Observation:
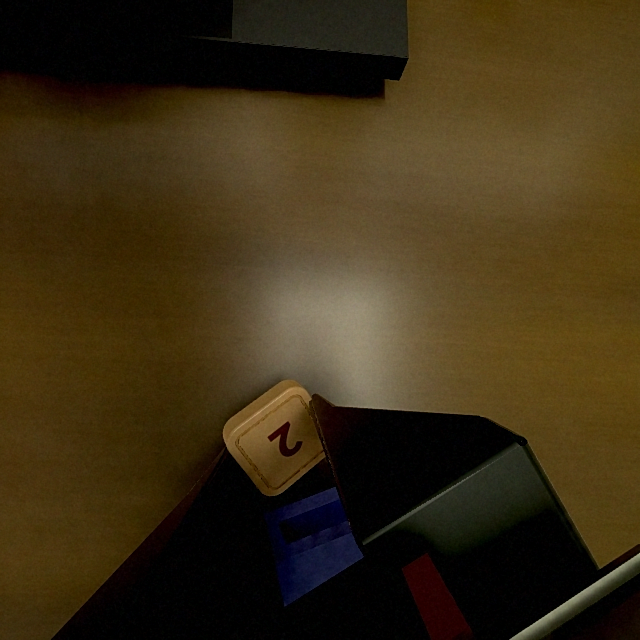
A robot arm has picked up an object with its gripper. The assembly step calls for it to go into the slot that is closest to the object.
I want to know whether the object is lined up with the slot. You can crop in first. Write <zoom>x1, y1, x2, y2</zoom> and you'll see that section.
<zoom>180, 320, 440, 580</zoom>
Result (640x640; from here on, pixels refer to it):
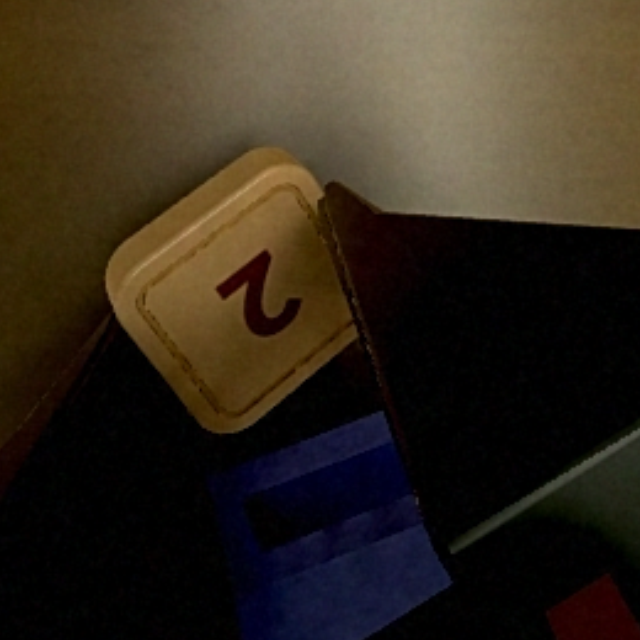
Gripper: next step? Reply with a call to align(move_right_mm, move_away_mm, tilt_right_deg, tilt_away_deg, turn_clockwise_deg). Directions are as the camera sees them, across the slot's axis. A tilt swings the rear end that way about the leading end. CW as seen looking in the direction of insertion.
align(1.9, -8.3, 14, 1, 13)
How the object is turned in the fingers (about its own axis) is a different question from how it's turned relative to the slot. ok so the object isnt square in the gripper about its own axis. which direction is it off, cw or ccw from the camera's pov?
ccw
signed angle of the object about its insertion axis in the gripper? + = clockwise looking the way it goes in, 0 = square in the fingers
-13°
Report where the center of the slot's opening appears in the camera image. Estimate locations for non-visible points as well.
(355, 484)
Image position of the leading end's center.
(301, 362)
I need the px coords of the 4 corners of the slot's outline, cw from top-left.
(241, 499), (450, 419), (473, 469), (249, 557)
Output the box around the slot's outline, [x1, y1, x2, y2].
[241, 419, 473, 557]
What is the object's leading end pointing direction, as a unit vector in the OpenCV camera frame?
[0.45, 0.82, 0.35]
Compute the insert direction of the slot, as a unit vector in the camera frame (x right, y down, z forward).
[0.24, 0.92, 0.30]
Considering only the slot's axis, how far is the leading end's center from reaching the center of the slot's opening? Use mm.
13.9 mm
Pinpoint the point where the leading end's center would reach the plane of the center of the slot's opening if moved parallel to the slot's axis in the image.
(326, 443)
